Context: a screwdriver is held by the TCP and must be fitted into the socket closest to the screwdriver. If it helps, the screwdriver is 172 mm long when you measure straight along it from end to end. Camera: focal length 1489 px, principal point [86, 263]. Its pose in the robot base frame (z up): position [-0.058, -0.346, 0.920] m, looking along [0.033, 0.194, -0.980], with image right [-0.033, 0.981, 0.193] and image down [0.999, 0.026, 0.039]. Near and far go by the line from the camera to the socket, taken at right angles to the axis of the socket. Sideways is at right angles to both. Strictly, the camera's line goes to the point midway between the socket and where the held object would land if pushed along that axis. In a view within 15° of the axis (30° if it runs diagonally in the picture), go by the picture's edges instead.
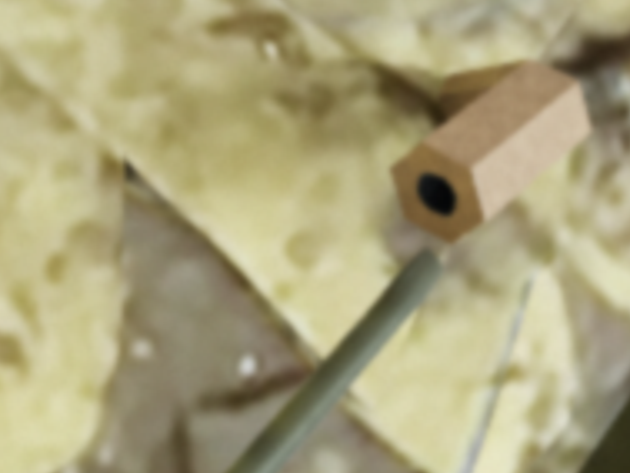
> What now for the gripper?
Swing the screwdriver's rear end 6° toward the top of the picture, pivoting on its leading end. Shift the screwdriver 6.9 mm toward the top of the picture and 1.0 mm away from the viewer. Then push it straight in.

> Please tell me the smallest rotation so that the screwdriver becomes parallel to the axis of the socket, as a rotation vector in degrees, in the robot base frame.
[4, 0, -5]

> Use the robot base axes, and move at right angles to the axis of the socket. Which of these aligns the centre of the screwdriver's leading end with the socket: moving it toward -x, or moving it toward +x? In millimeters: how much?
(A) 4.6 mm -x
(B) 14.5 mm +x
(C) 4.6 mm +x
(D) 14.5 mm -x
A

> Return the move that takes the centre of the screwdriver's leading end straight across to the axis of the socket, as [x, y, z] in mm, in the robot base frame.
[-4.6, -4.4, -2.8]
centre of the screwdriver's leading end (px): [435, 258]
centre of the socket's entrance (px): [436, 194]
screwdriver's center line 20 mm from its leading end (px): [364, 341]
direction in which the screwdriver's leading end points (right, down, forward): [0.60, -0.54, 0.59]
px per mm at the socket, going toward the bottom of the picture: 7.0
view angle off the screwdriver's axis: 45°
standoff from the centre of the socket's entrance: 9.5 mm
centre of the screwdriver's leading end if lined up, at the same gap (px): [398, 224]
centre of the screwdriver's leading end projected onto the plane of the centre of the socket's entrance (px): [472, 227]
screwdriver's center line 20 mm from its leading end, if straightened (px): [350, 330]
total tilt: 6°
